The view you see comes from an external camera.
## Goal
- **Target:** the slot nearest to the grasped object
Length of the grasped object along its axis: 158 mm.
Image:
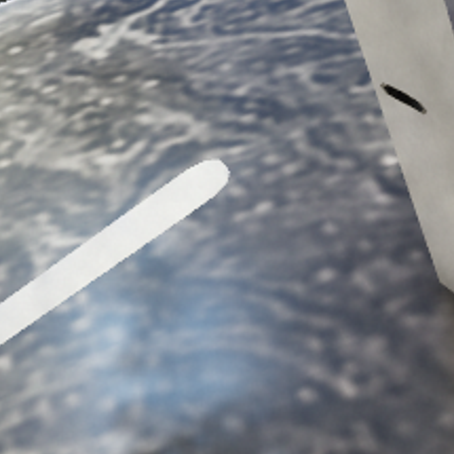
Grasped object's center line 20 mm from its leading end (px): x=122, y=237
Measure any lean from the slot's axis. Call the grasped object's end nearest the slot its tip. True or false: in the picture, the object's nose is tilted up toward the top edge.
True
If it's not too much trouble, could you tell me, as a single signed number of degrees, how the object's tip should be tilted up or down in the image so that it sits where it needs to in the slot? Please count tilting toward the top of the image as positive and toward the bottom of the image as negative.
-7°
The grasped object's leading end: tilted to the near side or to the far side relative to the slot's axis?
Near side
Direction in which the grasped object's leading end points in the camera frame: [0.79, -0.59, 0.16]
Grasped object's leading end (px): x=223, y=164
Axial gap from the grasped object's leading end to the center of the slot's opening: 31.4 mm
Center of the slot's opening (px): x=402, y=96
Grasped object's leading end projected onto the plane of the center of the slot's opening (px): x=384, y=77
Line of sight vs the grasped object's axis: 82°
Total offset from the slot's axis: 5.5 mm
